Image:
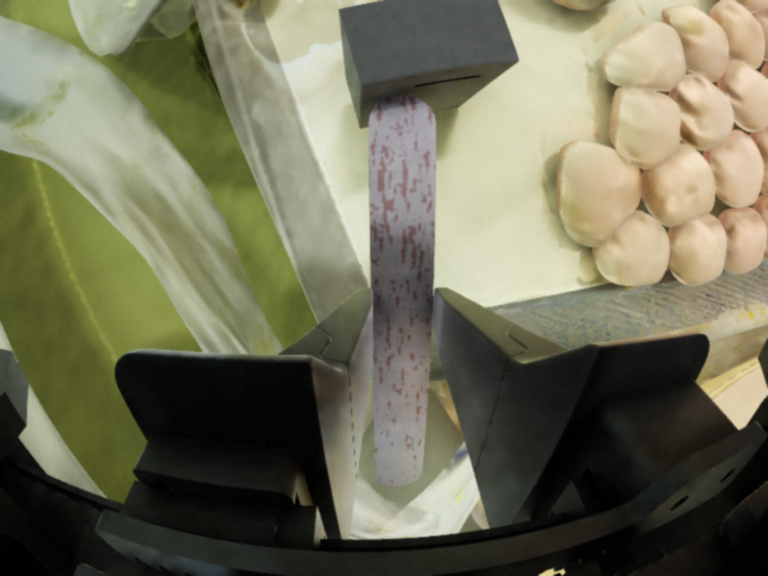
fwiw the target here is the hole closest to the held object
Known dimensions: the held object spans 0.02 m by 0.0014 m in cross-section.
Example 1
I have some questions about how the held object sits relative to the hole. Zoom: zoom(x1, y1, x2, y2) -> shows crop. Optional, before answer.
zoom(290, 0, 600, 310)
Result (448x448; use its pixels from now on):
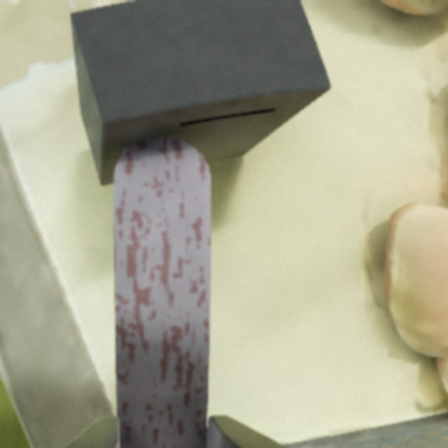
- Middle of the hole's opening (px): (229, 116)
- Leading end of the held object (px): (162, 138)
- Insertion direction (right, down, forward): [-0.26, -0.93, -0.28]
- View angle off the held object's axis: 76°
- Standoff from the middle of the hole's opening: 1.2 mm
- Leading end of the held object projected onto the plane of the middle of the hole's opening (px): (161, 133)

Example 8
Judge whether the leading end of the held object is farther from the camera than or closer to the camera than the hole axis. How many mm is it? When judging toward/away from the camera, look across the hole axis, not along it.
Farther, 0.1 mm

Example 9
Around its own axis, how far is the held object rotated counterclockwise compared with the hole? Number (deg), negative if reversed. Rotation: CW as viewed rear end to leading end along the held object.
-2

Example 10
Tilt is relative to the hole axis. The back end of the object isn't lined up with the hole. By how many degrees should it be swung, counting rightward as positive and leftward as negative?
+14°

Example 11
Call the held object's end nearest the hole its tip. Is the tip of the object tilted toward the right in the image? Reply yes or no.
yes

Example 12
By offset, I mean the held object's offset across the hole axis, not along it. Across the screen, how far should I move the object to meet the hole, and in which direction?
14.3 mm to the right

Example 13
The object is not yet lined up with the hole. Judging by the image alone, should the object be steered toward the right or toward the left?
Toward the right
